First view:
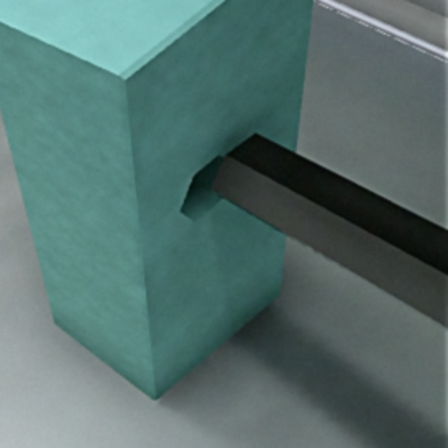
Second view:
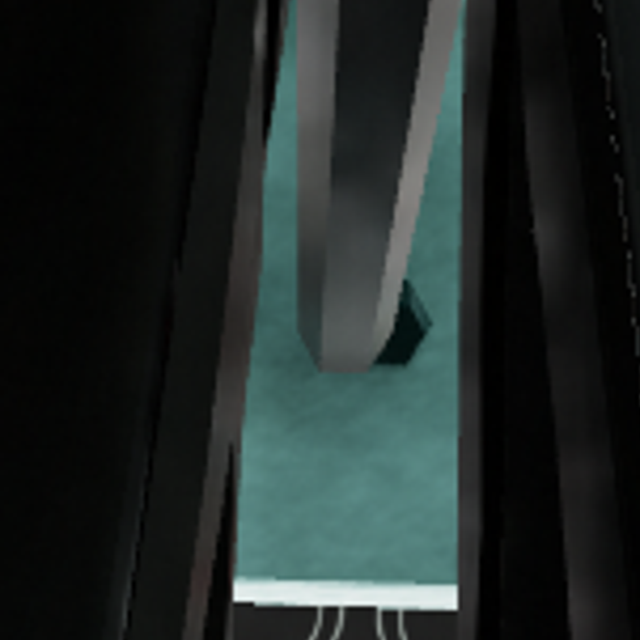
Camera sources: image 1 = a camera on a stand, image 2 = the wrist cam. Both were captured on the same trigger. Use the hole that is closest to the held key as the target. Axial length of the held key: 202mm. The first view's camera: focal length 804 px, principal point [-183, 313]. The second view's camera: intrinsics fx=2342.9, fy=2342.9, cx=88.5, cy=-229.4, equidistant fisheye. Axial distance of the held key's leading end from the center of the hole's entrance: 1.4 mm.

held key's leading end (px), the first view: [239, 166]
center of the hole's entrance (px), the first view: [208, 187]
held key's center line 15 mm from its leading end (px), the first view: [352, 228]
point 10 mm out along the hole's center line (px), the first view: [281, 225]
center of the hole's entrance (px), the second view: [382, 322]
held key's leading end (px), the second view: [344, 332]
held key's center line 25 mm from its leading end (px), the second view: [349, 281]
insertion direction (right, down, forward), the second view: [0.14, 0.42, 0.90]
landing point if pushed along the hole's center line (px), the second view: [345, 335]
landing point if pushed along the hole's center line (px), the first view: [230, 162]
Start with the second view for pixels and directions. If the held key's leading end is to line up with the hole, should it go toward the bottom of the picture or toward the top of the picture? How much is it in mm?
1.1 mm up
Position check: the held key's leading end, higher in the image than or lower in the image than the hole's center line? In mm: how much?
1.1 mm lower
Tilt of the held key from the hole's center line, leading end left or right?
left
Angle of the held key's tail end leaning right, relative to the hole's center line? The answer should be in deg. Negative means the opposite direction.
3
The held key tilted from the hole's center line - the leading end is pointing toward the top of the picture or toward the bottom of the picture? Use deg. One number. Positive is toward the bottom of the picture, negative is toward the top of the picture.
-1
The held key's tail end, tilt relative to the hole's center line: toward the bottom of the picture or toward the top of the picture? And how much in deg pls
1° down
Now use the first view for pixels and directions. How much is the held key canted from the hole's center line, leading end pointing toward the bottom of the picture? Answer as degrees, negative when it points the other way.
-2
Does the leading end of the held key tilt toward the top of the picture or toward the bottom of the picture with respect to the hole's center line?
up
